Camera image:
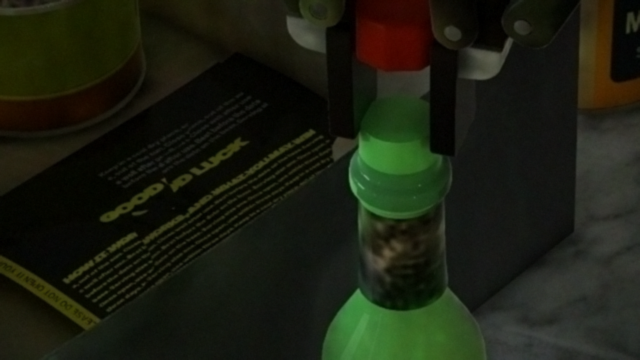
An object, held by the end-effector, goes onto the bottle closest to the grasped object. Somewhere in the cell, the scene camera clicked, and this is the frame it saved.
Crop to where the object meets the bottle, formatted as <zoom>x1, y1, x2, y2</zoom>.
<zoom>250, 0, 480, 230</zoom>
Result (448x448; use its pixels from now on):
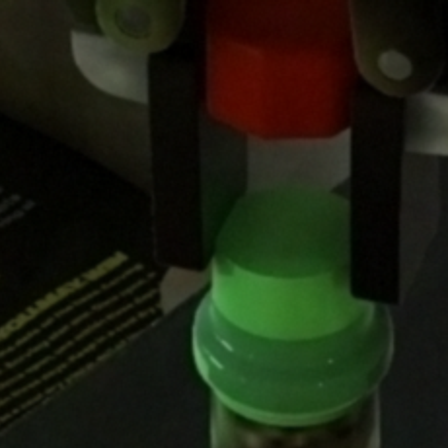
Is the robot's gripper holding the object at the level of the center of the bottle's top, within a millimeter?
no
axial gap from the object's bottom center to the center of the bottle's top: 0.0255 m
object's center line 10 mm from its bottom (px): (290, 32)
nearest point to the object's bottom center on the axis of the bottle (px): (287, 83)
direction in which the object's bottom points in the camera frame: [0.00, 0.83, 0.55]
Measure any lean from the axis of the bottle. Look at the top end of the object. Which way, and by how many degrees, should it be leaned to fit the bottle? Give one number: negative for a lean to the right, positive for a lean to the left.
+2°
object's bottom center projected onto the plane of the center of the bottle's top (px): (292, 243)
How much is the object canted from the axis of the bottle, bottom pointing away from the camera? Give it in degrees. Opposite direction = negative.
-5
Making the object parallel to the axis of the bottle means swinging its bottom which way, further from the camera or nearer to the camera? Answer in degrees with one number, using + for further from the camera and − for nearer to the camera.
+5
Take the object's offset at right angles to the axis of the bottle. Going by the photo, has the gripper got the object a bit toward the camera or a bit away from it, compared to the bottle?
A bit toward the camera, 2.9 mm.
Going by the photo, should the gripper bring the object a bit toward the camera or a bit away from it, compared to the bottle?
A bit away from the camera, 2.9 mm.
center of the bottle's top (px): (290, 231)
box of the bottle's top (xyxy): [213, 184, 367, 279]
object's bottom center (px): (289, 95)
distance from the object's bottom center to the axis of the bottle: 0.0029 m
